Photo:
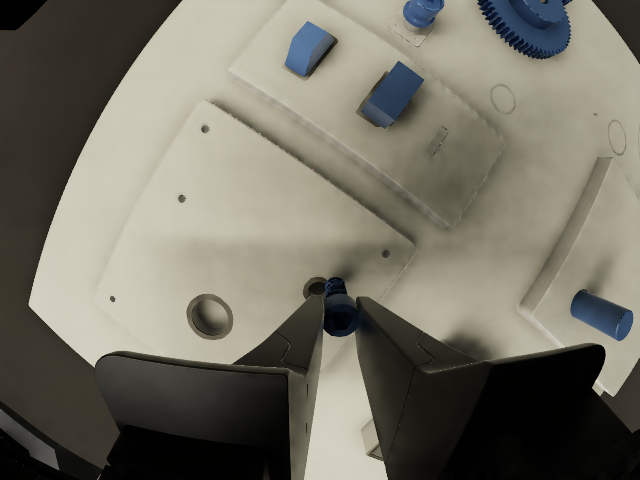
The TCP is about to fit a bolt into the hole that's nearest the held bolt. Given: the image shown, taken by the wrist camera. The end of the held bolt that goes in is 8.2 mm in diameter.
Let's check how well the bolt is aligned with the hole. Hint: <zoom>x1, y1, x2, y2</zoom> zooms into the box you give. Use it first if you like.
<zoom>280, 230, 380, 330</zoom>
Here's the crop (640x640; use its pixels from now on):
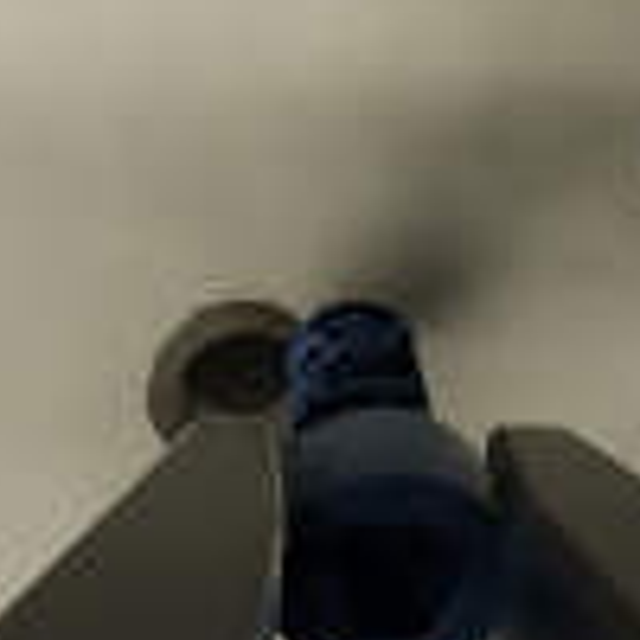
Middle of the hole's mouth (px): (245, 397)
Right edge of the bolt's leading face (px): (415, 343)
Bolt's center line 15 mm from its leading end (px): (369, 464)
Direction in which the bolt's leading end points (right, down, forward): [-0.03, -0.28, 0.96]
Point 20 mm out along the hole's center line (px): (258, 507)
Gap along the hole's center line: 2.3 mm
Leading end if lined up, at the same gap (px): (247, 408)
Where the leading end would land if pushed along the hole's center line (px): (348, 344)
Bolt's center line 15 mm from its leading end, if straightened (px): (373, 431)

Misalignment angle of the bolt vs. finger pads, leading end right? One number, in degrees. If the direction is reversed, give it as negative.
0

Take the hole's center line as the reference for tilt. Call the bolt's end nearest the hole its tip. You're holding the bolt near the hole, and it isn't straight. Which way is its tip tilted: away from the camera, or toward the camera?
toward

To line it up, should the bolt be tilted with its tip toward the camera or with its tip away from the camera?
Tilt it 7° with its tip away from the camera.

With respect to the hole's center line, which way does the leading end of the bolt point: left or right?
Right

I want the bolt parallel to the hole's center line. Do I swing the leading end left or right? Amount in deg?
2° left

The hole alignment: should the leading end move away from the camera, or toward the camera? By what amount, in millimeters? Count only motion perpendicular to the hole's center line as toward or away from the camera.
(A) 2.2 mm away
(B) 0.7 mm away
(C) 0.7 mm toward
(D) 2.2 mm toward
A
